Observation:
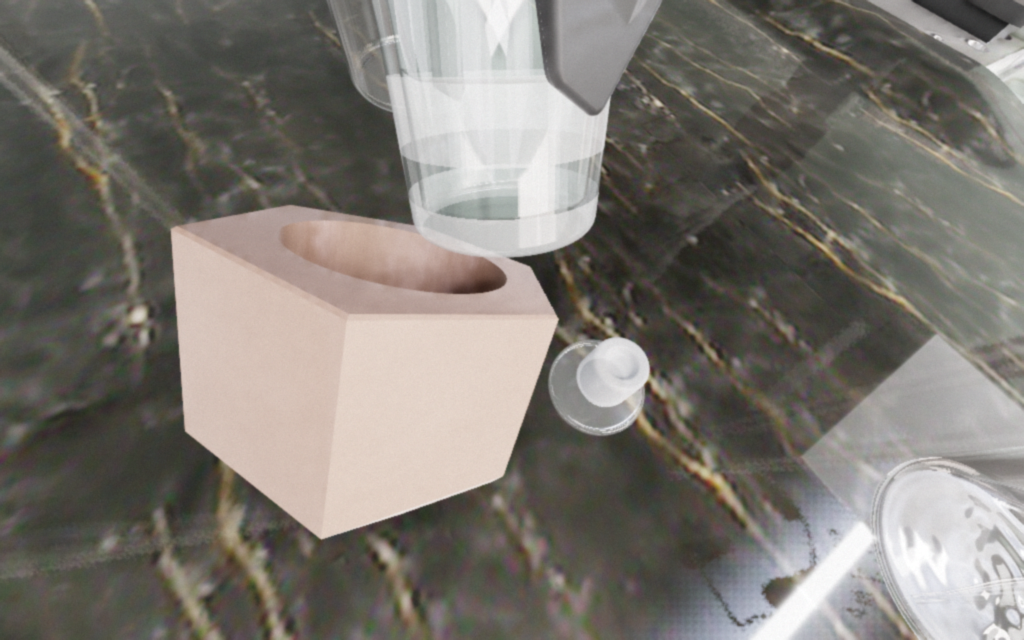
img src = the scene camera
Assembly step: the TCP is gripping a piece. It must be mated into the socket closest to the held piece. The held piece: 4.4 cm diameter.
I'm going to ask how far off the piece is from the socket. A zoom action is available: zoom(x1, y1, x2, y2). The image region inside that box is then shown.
zoom(160, 0, 720, 560)
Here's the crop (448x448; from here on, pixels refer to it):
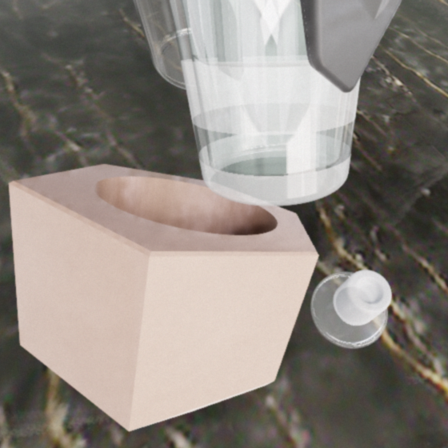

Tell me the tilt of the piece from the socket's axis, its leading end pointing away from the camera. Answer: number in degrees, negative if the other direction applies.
14

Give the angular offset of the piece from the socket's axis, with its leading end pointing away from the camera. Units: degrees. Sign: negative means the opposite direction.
14

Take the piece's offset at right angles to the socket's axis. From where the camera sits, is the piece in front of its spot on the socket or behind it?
behind

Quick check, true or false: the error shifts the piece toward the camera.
False

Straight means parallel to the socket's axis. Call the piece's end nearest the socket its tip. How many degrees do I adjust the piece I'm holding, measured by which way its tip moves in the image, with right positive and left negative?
-18°

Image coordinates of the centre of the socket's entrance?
[195, 201]

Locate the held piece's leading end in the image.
[275, 178]

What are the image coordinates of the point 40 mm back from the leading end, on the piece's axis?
[270, 10]

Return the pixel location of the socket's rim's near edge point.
[174, 226]

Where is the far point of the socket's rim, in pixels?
[207, 187]

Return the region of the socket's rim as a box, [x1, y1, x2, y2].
[93, 176, 277, 234]

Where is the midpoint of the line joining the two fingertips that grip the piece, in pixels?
[266, 75]

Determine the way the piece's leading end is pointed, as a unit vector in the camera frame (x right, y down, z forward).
[0.02, 0.81, 0.59]

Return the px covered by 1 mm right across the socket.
3.9

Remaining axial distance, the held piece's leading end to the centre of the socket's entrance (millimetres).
9.7 mm

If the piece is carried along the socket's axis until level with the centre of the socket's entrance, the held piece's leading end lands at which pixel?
[268, 208]
